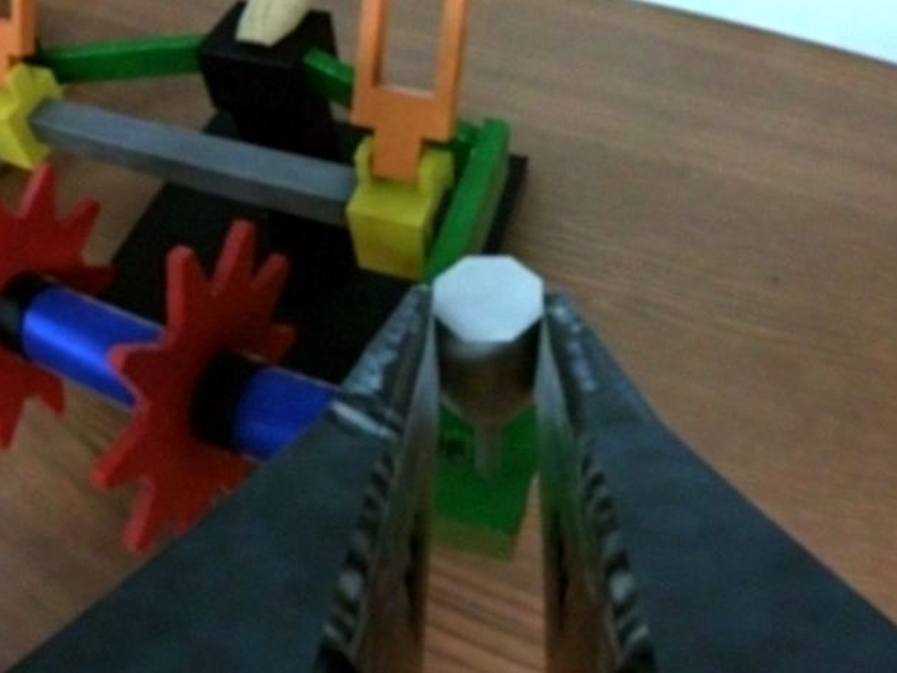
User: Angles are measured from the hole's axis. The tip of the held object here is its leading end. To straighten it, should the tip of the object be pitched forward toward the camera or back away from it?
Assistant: The tip should be pitched back away from the camera.
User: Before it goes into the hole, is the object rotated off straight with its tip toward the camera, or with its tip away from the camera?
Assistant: It's rotated with its tip toward the camera.
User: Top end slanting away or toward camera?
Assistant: away
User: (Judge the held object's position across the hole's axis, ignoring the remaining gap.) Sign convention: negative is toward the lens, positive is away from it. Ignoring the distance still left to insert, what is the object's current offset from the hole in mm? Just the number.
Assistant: -6
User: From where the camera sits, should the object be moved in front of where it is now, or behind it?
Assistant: behind
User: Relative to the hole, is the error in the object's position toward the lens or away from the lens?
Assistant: Toward the lens
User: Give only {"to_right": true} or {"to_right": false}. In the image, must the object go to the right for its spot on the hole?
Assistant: {"to_right": false}
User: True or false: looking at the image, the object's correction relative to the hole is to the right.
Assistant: False
